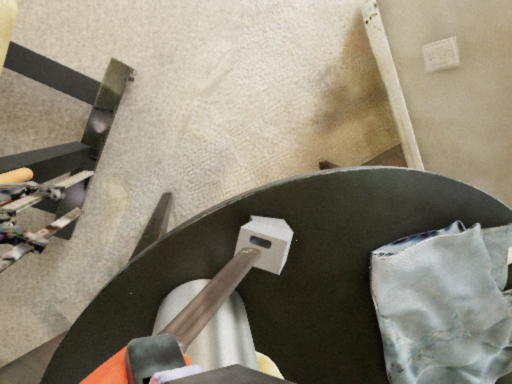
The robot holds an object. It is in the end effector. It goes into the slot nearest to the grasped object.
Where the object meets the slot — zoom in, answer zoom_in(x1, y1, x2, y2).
zoom_in(200, 210, 300, 310)
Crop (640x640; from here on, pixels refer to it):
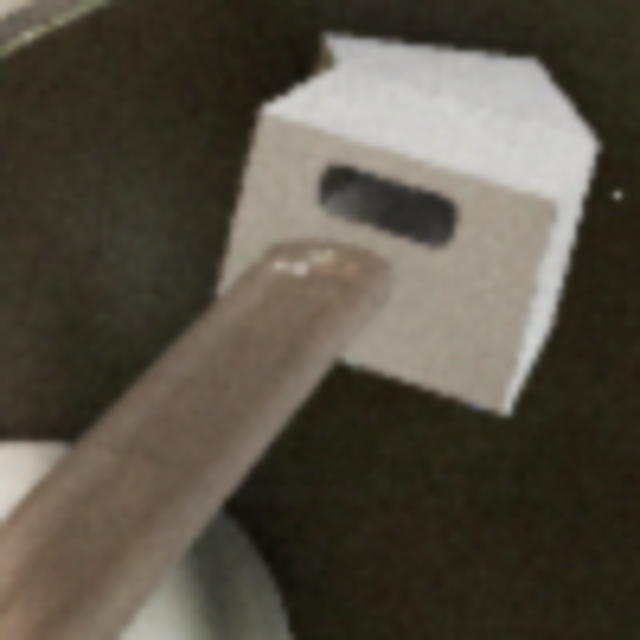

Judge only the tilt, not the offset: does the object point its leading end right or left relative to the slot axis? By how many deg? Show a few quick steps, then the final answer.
Leading end at (343, 258)
50 mm back along its center line: (253, 354)
If it were straight, that would be at (250, 347)
The difference has a component of 3.6 px right
At about 6.61 px/mm, that's 3.6 / 6.61 = 0.5 mm
Its rear end leans asin(0.5 / 50) = 1° that way, so its leading end points left
Answer: 1 deg left

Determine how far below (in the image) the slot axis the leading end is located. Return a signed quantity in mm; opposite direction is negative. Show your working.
Leading end at (343, 258), slot at (386, 205)
Gap along the axis ≈ 2.0 mm
Pushed straight in, it lands at (346, 255)
Its miss has a component of 52.4 px toward the bottom of the picture
Scale that way ≈ 5.72 px/mm
Offset = 52.4 / 5.72 = 9.2 mm
Answer: 9.2

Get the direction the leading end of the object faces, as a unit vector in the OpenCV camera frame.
[0.25, -0.07, 0.97]

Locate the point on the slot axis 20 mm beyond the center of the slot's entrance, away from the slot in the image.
(356, 233)

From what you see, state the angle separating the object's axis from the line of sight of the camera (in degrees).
22

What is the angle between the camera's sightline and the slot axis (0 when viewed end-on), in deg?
19

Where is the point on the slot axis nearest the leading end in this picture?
(384, 208)
